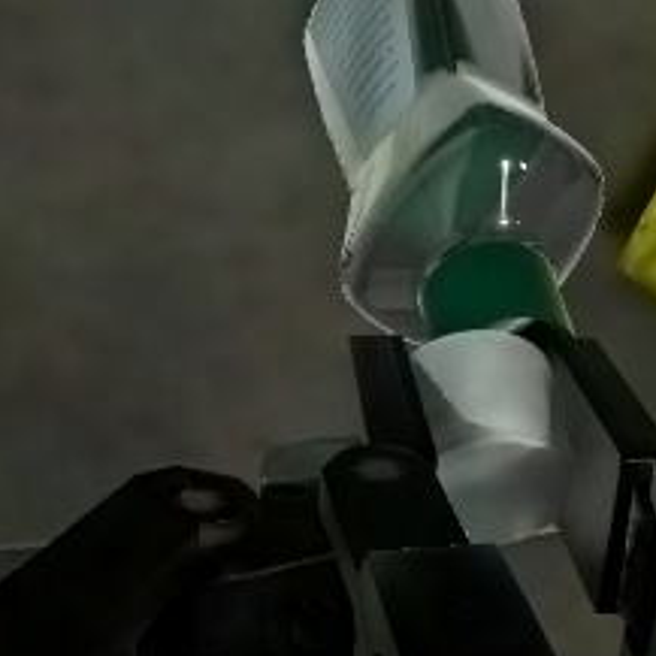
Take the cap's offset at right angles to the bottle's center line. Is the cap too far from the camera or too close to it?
Too close to the camera, by 2.4 mm.

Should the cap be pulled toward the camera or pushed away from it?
pushed

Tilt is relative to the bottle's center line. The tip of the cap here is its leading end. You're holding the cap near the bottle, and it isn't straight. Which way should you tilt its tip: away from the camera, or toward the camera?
away

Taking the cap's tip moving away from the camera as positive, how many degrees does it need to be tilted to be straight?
4.0°

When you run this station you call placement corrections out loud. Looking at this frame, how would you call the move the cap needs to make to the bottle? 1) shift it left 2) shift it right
2

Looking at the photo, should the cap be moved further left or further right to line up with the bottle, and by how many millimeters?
Further right, 6.0 mm
